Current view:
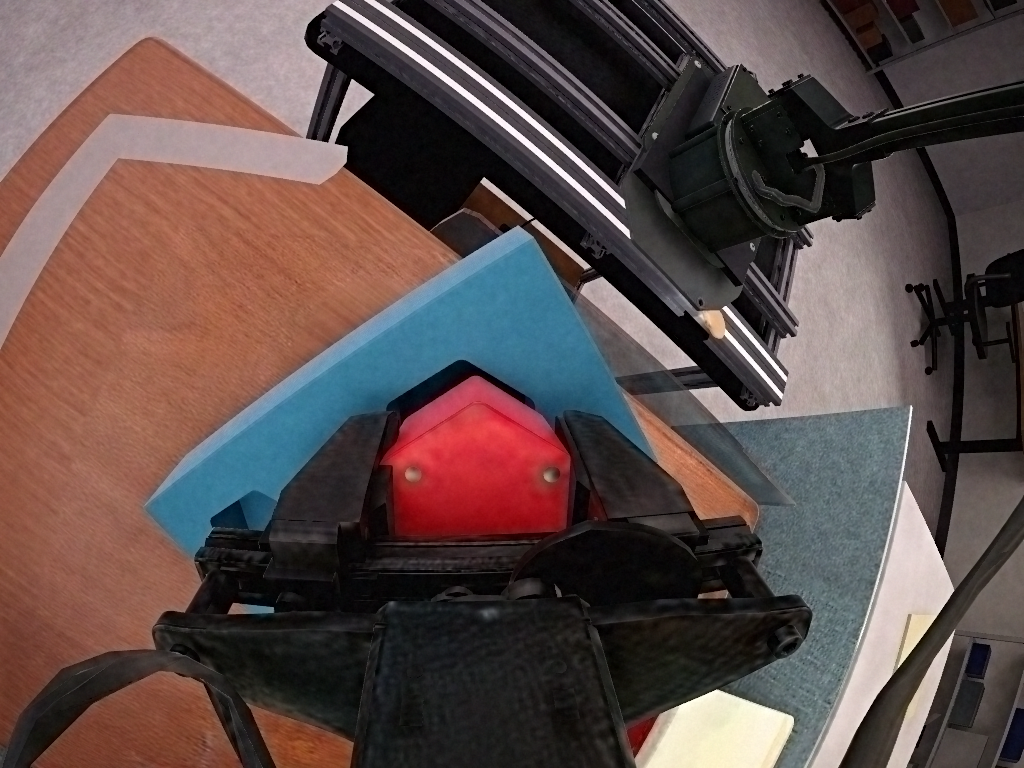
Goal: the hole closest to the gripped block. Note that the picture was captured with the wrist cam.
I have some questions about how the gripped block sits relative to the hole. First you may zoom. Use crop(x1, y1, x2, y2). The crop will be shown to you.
crop(300, 280, 660, 640)
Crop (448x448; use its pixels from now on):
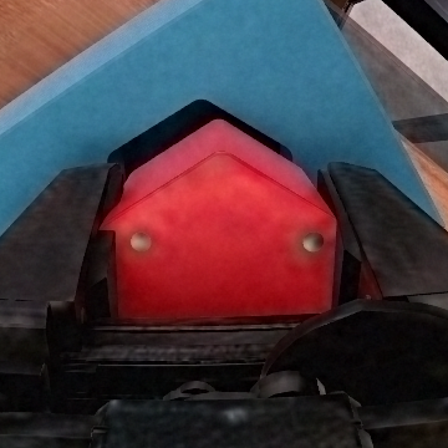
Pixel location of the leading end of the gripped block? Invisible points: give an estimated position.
(220, 220)
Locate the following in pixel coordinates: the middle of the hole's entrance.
(203, 199)
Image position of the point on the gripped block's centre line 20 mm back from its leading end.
(222, 251)
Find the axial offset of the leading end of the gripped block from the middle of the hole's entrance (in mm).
6
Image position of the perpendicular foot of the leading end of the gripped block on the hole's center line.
(204, 213)
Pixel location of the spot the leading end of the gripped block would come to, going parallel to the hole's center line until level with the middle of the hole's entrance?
(219, 207)
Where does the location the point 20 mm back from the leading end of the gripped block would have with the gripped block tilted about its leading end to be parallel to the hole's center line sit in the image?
(223, 274)
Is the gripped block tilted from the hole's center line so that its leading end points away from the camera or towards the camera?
Away
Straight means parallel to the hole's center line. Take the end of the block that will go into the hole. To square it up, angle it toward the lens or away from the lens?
Toward the lens
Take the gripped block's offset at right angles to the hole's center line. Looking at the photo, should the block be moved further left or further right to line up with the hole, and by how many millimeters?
Further left, 3 mm
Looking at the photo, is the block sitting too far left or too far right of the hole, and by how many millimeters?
Too far right, 3 mm
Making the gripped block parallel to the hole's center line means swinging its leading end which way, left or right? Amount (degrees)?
0 degrees
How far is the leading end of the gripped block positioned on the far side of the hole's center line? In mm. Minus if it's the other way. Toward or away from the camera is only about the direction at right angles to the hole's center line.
2
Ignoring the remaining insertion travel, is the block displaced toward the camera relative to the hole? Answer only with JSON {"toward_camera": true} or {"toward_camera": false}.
{"toward_camera": false}
